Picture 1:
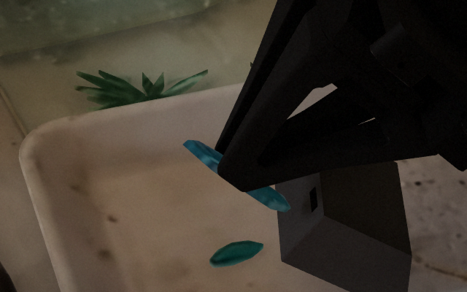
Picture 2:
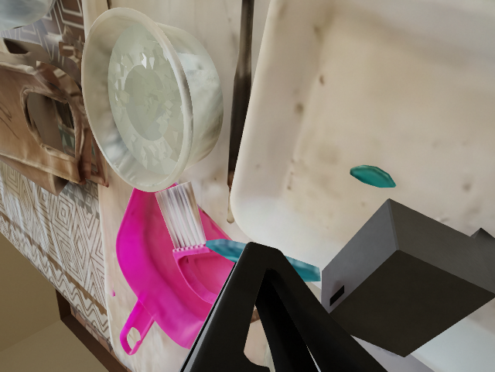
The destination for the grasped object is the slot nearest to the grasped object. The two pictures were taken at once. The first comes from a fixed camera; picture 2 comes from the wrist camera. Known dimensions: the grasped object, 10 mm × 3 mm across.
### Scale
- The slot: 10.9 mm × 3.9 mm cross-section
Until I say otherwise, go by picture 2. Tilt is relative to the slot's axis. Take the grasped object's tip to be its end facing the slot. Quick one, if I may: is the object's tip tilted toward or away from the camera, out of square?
Away
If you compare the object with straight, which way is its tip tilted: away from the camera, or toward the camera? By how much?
Away from the camera, 6.6 degrees
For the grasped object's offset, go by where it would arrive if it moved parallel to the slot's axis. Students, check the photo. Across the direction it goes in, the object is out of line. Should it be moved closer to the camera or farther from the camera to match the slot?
Closer
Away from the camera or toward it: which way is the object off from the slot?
away
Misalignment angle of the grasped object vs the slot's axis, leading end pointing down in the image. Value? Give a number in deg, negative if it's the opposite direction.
-6.0
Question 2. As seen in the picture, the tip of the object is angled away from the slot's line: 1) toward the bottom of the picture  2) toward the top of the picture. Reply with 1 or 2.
2
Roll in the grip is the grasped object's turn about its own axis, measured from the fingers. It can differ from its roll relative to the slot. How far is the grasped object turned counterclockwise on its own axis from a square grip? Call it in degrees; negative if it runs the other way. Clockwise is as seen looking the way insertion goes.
-0.1
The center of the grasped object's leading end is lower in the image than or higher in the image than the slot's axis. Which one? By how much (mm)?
Higher, 4.2 mm
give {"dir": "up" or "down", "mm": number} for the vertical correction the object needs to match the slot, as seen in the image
{"dir": "down", "mm": 4.2}
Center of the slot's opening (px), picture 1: (313, 199)
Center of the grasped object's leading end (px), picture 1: (288, 208)
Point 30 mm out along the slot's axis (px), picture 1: (246, 168)
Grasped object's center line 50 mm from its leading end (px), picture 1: (187, 142)
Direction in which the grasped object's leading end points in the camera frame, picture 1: [0.73, 0.49, 0.47]
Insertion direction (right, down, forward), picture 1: [0.83, 0.39, 0.40]
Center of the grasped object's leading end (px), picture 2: (321, 277)
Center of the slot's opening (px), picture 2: (336, 295)
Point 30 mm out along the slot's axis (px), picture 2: (270, 266)
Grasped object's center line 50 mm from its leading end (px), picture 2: (209, 243)
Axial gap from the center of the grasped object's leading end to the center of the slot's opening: 6.3 mm
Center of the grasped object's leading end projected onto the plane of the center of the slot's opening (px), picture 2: (334, 283)
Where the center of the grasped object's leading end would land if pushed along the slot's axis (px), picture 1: (302, 215)
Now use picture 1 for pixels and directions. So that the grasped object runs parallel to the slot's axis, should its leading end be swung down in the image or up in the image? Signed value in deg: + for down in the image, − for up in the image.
-7.4
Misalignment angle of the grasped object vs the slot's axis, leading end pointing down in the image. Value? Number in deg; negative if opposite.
+7.4
